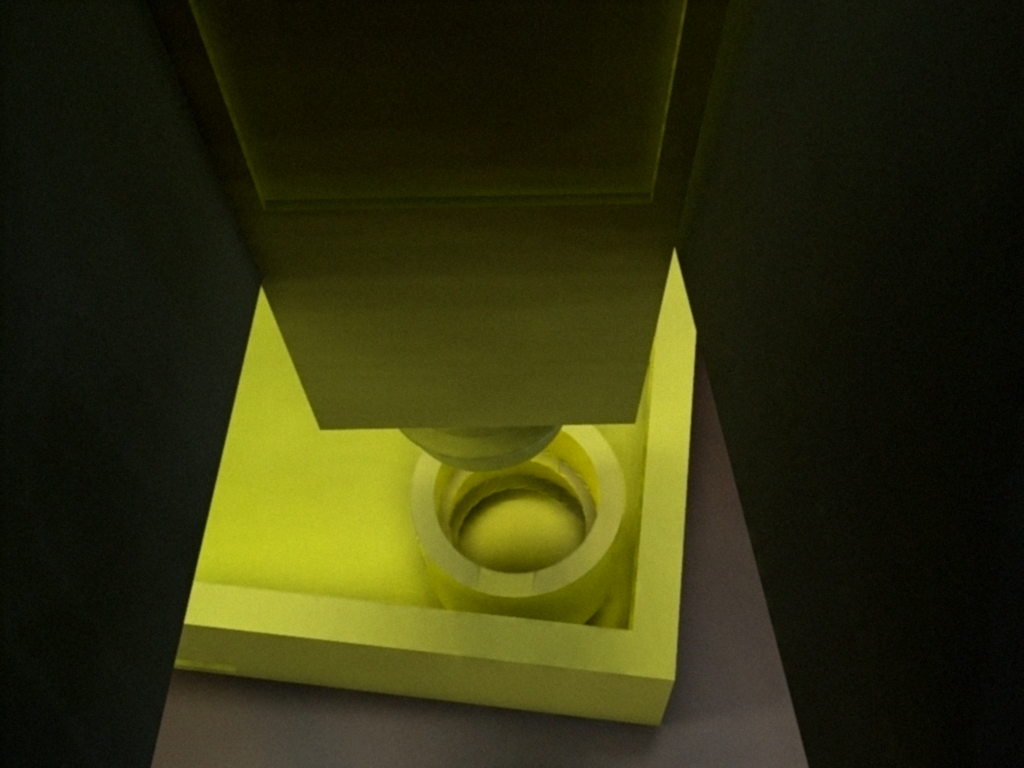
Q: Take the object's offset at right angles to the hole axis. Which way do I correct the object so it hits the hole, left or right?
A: right
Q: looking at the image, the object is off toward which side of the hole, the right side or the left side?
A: the left side
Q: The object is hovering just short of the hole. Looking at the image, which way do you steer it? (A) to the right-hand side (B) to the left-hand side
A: A
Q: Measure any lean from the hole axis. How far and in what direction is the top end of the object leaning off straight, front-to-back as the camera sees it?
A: 3° toward the camera
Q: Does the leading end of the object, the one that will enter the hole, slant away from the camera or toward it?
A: away
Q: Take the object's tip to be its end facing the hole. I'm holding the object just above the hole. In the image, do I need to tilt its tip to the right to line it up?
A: Yes
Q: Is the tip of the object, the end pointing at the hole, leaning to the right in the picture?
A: No
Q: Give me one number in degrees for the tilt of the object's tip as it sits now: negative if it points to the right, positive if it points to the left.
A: +2°
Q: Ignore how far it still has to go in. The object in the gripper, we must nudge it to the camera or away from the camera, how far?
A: Away from the camera, 2.4 mm.
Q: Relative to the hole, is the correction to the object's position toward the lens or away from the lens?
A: Away from the lens
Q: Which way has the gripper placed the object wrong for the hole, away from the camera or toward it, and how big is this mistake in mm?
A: Toward the camera, 2.4 mm.
